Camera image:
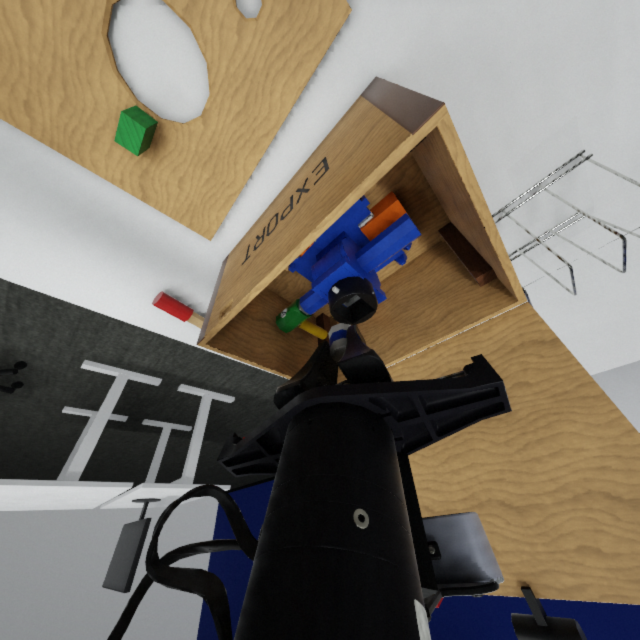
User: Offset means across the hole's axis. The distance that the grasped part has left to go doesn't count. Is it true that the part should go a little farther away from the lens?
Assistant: No
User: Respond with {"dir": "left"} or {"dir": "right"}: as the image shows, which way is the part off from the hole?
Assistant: {"dir": "left"}
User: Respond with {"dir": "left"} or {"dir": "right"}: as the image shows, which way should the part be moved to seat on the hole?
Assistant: {"dir": "right"}
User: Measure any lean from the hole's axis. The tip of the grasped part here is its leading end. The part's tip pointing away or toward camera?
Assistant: away
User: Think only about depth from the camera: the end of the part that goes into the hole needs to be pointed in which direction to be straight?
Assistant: Toward the camera
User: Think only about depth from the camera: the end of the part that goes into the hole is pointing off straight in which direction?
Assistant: Away from the camera
